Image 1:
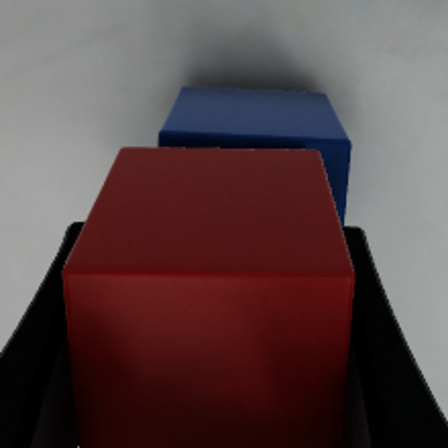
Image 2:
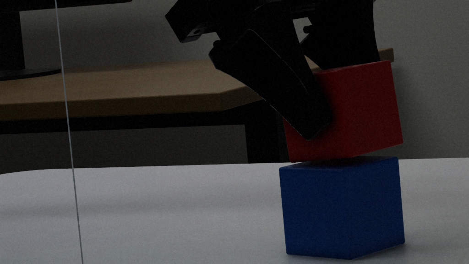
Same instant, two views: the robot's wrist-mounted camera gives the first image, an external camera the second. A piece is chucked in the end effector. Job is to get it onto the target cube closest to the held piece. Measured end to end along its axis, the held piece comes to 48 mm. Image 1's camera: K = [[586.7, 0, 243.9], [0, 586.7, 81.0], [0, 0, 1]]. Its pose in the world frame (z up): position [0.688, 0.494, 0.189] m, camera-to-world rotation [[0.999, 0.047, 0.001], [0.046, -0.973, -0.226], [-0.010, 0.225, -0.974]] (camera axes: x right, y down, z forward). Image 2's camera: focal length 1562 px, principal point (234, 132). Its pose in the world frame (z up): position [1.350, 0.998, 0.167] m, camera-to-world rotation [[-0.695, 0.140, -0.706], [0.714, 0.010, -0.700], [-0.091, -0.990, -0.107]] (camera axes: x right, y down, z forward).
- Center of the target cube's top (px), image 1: (250, 226)
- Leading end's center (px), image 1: (219, 230)
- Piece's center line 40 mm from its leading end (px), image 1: (211, 348)
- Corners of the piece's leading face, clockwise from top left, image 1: (119, 145), (320, 148), (310, 307), (128, 304)
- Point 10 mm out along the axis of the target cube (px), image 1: (250, 245)
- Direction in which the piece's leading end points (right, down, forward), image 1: [0.00, -0.31, 0.95]
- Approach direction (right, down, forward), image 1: [0.01, -0.23, 0.97]
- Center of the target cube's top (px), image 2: (338, 161)
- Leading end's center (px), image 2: (347, 153)
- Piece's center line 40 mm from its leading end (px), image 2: (335, 83)
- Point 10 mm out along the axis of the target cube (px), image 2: (336, 144)
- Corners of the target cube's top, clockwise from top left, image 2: (277, 167), (333, 154), (399, 156), (343, 169)
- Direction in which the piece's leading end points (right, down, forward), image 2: [0.16, 0.98, 0.05]
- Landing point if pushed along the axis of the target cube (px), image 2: (347, 159)
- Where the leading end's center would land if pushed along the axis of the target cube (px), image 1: (220, 223)
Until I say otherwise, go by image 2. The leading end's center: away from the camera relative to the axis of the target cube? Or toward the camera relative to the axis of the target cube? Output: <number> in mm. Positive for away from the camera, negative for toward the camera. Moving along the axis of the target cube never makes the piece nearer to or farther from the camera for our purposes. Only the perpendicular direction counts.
+6
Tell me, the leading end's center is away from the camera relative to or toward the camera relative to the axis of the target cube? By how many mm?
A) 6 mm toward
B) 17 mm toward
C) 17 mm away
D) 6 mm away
D
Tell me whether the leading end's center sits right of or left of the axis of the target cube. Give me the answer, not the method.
Right
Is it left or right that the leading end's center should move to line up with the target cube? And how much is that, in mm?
Left, 5 mm
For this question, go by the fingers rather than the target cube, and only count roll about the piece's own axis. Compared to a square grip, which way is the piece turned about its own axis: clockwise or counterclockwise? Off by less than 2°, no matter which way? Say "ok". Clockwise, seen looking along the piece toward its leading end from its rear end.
ok
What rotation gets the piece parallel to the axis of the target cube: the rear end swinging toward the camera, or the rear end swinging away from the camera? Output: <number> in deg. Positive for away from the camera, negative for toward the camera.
-3
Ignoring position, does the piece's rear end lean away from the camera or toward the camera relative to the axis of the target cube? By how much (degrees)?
Away, 3°
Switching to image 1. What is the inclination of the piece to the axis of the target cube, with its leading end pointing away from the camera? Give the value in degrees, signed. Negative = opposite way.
-5
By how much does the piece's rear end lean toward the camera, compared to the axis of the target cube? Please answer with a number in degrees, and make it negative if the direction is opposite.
-5
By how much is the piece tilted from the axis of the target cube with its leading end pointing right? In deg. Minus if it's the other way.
-1
